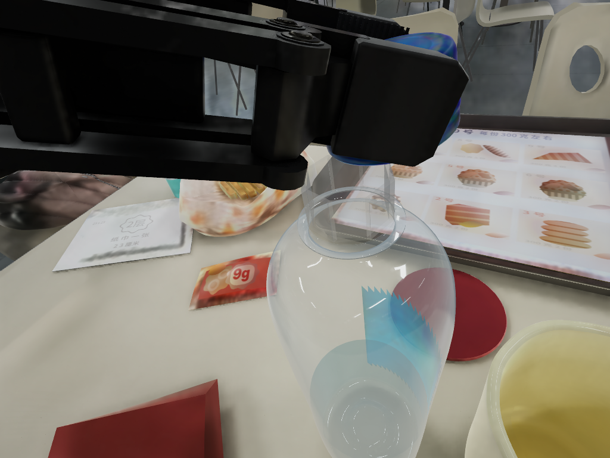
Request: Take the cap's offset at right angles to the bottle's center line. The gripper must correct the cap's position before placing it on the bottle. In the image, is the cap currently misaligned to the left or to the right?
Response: To the right
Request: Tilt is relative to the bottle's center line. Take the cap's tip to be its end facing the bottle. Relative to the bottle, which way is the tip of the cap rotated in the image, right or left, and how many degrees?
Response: Right, 9 degrees
